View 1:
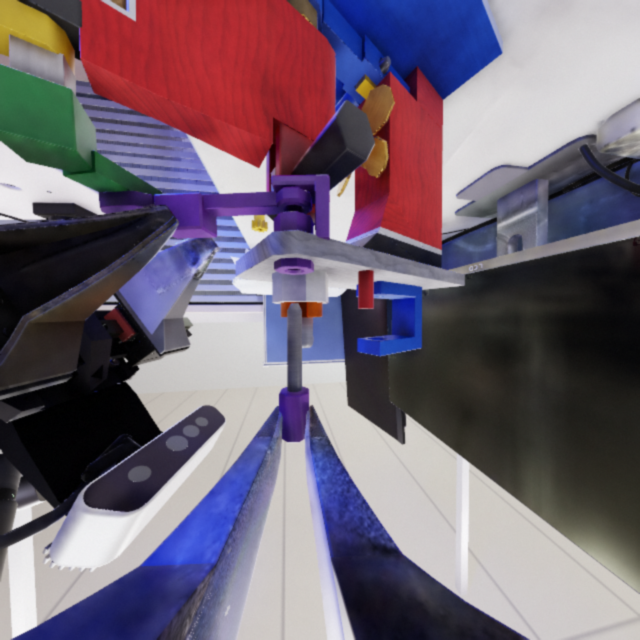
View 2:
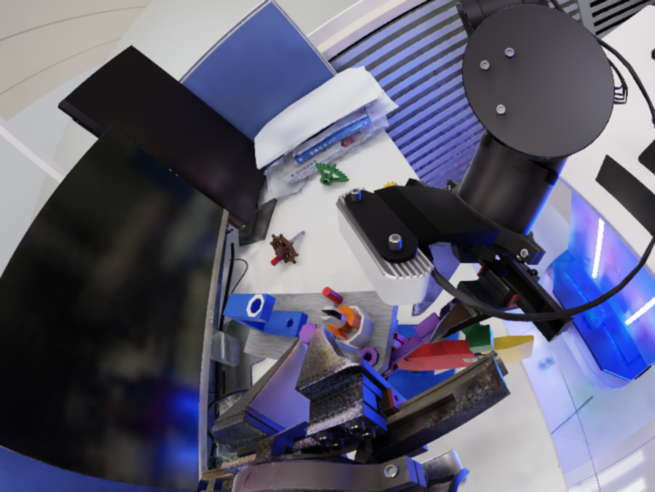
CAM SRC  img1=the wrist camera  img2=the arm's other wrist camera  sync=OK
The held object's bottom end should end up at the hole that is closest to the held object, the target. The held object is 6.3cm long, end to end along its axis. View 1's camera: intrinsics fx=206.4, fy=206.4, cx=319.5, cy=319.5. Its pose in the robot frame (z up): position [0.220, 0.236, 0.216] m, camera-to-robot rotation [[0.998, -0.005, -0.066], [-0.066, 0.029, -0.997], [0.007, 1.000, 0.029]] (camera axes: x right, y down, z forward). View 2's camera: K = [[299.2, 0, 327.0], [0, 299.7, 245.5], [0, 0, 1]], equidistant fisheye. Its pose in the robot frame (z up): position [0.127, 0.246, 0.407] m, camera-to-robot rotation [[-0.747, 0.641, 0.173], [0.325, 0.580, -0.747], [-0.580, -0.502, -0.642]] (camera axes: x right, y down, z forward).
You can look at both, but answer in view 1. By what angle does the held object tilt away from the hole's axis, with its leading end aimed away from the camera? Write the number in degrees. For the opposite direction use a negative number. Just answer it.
1

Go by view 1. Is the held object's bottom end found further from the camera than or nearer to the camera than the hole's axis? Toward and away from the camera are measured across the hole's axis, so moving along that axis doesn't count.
nearer

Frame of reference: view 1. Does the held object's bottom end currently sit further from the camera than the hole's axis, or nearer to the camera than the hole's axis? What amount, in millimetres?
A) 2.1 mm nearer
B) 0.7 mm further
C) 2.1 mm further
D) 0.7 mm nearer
A

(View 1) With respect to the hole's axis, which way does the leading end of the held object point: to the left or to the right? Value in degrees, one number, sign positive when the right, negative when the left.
1
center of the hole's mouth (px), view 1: [294, 271]
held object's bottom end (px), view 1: [294, 303]
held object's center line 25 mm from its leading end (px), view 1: [294, 355]
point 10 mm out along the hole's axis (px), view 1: [294, 291]
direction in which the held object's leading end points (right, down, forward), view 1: [0.00, -1.00, 0.00]
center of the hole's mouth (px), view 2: [367, 357]
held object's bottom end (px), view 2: [357, 354]
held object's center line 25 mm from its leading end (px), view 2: [340, 347]
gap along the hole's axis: 15.9 mm
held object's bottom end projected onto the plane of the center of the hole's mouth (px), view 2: [367, 359]
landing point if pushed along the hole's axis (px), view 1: [294, 270]
